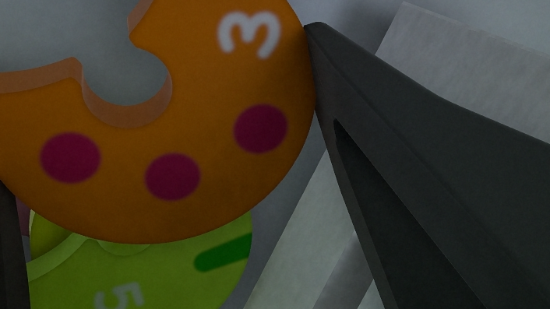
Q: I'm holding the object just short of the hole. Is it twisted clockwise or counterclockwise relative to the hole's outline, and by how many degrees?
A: Clockwise, 12 degrees.

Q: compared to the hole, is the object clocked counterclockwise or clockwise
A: clockwise

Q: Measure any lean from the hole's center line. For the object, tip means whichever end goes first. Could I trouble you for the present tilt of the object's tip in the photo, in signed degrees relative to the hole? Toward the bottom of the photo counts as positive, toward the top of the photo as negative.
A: +16°

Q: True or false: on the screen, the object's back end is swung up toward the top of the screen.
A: True

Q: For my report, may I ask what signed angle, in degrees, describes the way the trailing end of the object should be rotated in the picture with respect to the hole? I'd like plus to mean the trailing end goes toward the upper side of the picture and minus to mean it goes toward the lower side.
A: -16°

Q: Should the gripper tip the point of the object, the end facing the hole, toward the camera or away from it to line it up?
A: Away from it

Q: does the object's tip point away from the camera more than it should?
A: no

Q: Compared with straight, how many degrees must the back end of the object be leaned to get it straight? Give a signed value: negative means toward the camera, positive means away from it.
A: -9°
